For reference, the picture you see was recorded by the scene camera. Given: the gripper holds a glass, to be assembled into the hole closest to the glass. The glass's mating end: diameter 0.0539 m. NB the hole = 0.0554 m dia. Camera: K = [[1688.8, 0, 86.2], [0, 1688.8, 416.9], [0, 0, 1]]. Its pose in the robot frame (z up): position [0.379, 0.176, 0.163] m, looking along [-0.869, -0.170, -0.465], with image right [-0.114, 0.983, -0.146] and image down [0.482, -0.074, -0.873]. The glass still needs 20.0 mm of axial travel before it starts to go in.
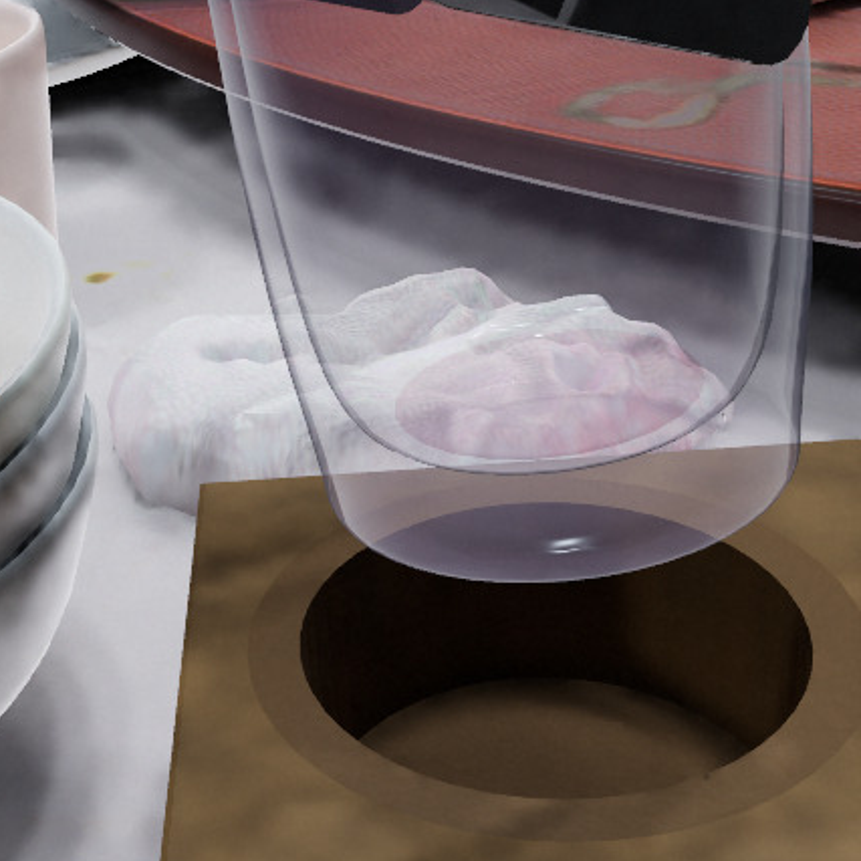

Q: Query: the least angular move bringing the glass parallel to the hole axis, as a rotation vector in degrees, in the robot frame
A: [-5, 4, 0]

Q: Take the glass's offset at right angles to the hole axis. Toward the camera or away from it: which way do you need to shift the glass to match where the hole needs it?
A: Toward

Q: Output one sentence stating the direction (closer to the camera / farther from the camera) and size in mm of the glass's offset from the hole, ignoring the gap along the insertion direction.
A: The glass is 2.3 mm farther from the camera.

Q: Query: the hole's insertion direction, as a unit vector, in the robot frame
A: [0.00, 0.00, -1.00]

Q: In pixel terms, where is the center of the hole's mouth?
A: (546,632)

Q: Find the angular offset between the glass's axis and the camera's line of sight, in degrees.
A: 62

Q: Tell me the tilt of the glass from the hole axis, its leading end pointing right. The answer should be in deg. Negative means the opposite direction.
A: 5

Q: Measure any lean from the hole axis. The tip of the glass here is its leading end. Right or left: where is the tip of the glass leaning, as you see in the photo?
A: right

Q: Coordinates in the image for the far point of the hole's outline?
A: (543,502)

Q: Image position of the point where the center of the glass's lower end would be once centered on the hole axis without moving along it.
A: (542,480)

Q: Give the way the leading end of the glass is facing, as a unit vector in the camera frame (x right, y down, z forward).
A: [0.22, 0.89, 0.39]

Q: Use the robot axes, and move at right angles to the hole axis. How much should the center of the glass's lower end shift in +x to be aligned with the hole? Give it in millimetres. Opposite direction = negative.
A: 2.1

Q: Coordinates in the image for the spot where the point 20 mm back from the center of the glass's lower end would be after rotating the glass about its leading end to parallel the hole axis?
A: (551,302)

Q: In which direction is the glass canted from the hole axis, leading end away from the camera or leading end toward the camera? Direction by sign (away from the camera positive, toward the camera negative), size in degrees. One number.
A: -3

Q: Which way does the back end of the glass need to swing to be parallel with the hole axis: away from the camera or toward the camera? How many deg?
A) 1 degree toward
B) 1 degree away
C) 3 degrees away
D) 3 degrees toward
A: D

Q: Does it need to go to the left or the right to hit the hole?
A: left

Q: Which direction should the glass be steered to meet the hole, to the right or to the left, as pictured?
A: It should be steered to the left.

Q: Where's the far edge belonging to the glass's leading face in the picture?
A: (553,375)

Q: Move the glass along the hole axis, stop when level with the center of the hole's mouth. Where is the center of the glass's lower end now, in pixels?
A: (558,620)
